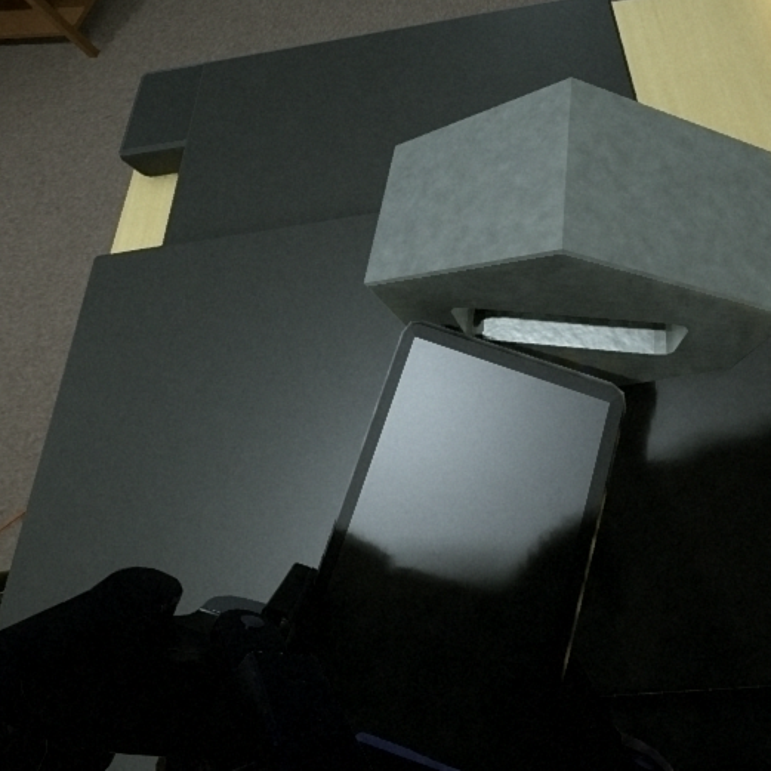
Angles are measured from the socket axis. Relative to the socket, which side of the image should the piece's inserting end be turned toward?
Left

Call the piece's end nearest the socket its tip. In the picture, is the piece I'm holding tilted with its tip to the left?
No

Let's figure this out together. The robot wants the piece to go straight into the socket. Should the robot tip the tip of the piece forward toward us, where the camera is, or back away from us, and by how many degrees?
Back away from us, 9 degrees.

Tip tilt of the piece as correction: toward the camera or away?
As correction, the tip should be tilted 9° away from the camera.

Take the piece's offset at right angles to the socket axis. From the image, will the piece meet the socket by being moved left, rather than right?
No
